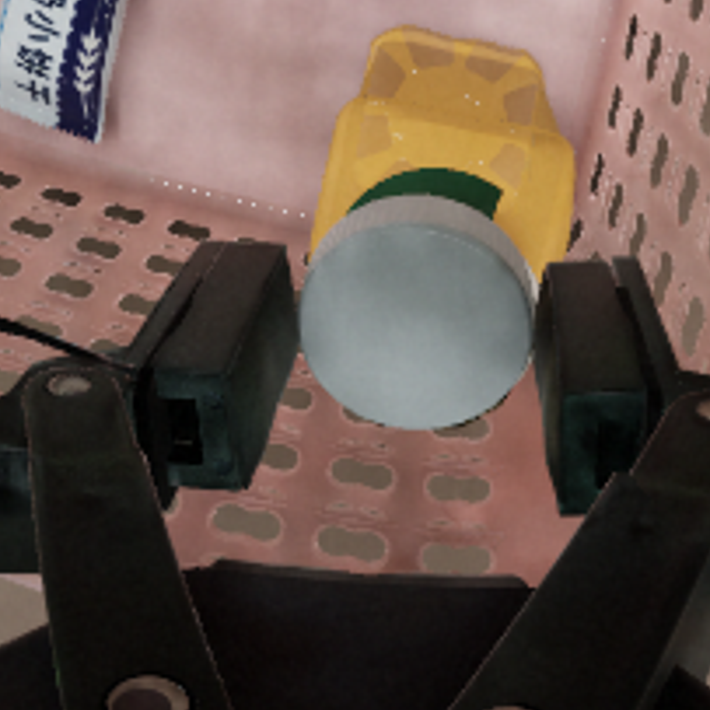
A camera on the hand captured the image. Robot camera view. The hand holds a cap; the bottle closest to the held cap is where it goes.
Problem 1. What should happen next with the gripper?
Shift the cap 3 mm right and 12 mm to the far side. Then push it straight on.
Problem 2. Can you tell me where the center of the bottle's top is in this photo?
(430, 354)
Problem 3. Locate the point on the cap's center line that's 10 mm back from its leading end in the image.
(414, 325)
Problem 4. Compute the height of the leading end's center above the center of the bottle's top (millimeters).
3 mm
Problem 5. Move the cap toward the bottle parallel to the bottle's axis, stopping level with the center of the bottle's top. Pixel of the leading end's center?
(418, 292)
